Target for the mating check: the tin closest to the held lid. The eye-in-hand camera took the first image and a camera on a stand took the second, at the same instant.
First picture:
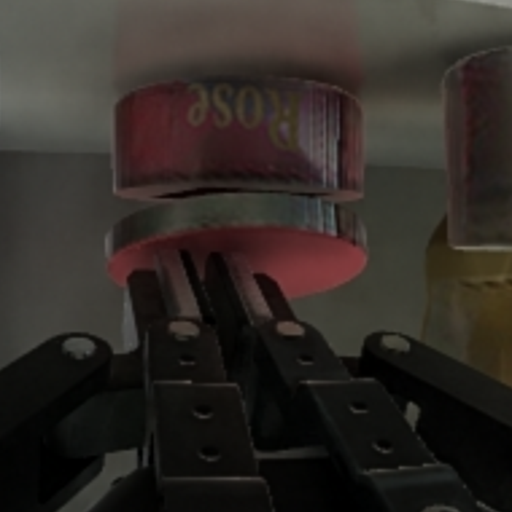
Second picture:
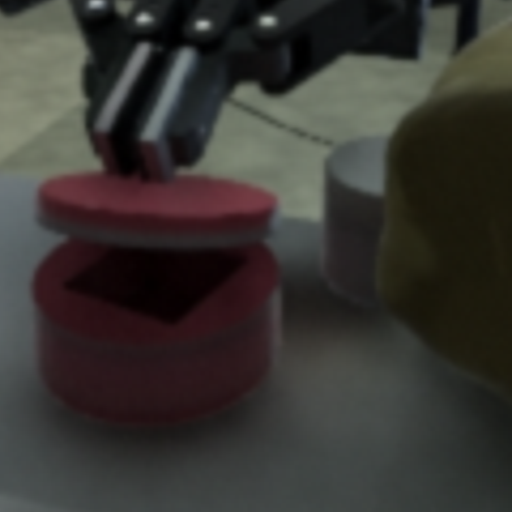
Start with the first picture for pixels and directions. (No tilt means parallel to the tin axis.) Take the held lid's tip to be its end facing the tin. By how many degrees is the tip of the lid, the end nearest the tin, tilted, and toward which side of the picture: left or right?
3° to the left
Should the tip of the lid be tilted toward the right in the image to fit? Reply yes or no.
yes
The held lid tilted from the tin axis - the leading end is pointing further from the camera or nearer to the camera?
Further
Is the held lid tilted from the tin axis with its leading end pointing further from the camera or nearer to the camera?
Further
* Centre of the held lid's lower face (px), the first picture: (236, 241)
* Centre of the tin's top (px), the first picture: (238, 196)
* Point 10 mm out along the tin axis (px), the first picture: (237, 234)
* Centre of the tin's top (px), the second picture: (157, 272)
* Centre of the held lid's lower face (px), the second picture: (158, 220)
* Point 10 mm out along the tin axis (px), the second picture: (156, 239)
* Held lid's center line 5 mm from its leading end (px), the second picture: (160, 202)
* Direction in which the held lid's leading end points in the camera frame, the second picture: [-0.08, 1.00, 0.02]
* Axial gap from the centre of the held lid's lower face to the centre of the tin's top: 12.1 mm
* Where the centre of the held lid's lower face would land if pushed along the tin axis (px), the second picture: (159, 259)
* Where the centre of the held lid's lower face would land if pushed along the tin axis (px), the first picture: (236, 194)
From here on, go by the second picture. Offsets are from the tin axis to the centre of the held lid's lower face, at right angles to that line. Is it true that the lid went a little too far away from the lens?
Yes
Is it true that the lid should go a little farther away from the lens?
No
